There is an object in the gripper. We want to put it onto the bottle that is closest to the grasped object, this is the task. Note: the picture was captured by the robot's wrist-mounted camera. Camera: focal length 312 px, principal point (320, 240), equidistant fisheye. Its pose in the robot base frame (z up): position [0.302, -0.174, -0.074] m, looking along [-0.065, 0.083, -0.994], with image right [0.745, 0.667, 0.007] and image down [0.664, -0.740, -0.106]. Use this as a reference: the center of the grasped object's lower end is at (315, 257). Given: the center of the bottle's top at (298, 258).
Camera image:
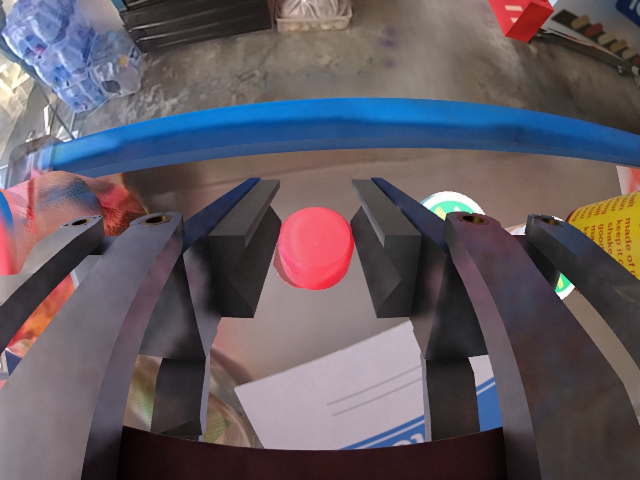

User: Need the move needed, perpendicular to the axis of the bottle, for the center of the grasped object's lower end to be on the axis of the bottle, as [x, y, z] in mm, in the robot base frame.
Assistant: [-5.7, -5.2, 0.0]
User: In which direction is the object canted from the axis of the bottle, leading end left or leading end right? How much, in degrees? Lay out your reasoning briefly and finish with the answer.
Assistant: Leading end at (315, 257)
20 mm back along its center line: (315, 234)
If it were straight, that would be at (315, 254)
The difference has a component of 0.3 px right
At about 2.79 px/mm, that's 0.3 / 2.79 = 0.1 mm
Its rear end leans asin(0.1 / 20) = 0° that way
Final answer: 0 degrees
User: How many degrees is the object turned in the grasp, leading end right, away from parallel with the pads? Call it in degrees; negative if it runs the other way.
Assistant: 0
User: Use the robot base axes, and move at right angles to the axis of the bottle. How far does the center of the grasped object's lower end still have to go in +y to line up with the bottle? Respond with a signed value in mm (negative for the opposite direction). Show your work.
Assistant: Move right ≈ -7.7 mm, along [0.74, 0.67, 0.00]
Move down in the image ≈ 0.0 mm, along [0.67, -0.74, 0.00]
y: -7.7 × 0.67 + 0.0 × -0.74 = -5.2 mm
Final answer: -5.2
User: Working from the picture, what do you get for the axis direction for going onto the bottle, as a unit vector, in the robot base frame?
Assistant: [0.00, 0.00, -1.00]
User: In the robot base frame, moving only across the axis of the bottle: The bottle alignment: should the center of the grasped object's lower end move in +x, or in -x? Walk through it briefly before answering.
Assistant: Move right ≈ -7.7 mm, along [0.74, 0.67, 0.00]
Move down in the image ≈ 0.0 mm, along [0.67, -0.74, 0.00]
x: -7.7 × 0.74 + 0.0 × 0.67 = -5.7 mm
Final answer: -x
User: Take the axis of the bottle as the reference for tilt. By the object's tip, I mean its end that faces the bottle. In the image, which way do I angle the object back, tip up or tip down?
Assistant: Tip up
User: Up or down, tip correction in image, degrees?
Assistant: Up 22°
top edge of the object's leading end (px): (315, 227)
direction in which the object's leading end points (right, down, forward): [-0.01, 0.47, 0.88]
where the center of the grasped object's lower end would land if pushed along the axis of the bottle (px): (316, 258)
